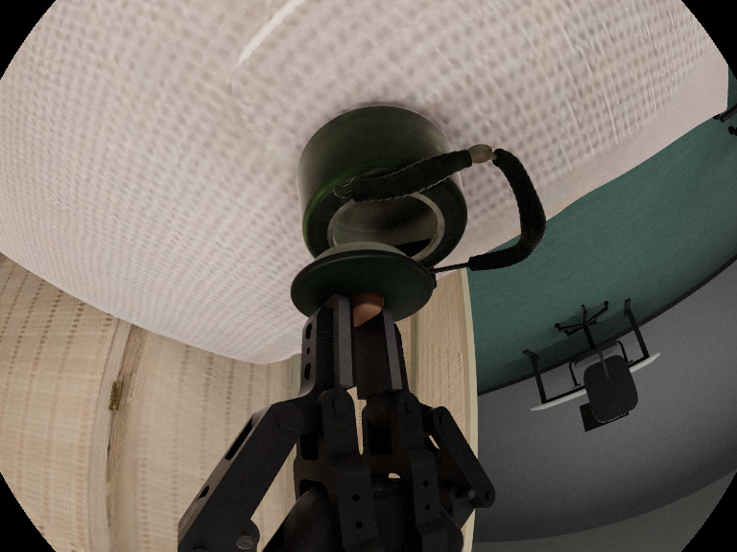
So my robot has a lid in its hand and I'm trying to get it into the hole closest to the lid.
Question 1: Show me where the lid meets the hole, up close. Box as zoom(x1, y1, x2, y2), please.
zoom(210, 120, 500, 410)
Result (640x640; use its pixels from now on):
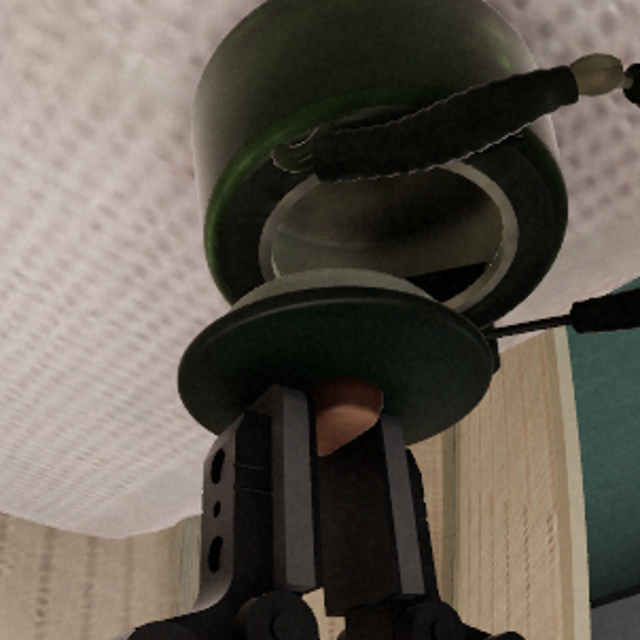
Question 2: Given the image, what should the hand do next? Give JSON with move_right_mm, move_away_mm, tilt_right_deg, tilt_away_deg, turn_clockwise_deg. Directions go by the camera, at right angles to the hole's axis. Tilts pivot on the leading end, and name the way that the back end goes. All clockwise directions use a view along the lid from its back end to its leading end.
{"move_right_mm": 14.3, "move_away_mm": 0.3, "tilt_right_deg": 0, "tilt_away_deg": -2, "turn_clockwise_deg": 0}
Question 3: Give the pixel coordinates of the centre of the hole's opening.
(390, 256)
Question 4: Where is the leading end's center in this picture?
(333, 340)
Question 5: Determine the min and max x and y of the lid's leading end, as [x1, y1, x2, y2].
[217, 264, 447, 397]
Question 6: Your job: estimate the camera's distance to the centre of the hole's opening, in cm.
14.4 cm
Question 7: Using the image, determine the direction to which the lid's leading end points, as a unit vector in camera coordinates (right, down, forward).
[-0.06, -0.83, 0.56]
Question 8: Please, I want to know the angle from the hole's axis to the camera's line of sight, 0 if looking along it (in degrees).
47°
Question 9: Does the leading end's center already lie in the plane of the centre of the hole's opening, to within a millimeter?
no
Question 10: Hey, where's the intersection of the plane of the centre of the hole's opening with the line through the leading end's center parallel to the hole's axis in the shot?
(327, 262)
